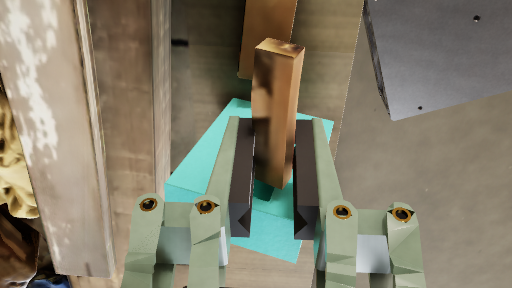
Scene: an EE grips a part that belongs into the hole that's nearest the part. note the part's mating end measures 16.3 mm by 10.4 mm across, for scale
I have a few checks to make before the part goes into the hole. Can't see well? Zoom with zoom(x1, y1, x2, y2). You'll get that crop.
zoom(140, 30, 350, 240)
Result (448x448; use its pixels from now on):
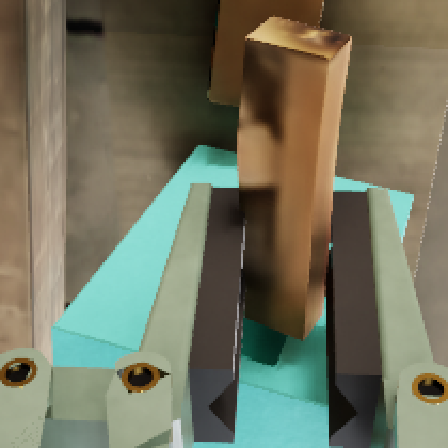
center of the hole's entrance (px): [239, 332]
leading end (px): [283, 317]
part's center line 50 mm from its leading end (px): [290, 137]
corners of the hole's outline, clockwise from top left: [206, 301], [292, 324], [275, 367], [183, 341]
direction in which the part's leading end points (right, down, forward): [0.00, 0.75, 0.67]
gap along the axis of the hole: 6 mm
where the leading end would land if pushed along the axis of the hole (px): [280, 335]
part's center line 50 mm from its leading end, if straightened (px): [314, 122]
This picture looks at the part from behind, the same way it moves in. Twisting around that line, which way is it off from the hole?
Clockwise.
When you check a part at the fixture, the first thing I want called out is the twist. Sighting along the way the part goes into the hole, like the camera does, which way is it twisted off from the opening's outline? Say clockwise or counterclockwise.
clockwise
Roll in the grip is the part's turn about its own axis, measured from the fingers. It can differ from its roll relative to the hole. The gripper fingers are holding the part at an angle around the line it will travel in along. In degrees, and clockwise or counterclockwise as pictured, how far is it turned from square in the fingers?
28 degrees, clockwise
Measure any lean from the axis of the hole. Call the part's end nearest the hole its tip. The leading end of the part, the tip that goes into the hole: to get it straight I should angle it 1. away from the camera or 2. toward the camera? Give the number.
2
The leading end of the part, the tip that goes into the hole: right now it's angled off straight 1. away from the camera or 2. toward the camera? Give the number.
1
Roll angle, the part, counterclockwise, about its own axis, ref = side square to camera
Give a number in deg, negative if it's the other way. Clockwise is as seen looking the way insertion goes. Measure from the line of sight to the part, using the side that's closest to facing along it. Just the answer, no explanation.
-28
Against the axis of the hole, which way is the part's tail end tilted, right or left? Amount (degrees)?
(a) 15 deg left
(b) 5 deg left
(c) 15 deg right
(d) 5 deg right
b
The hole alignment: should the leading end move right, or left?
left
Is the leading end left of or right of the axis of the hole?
right
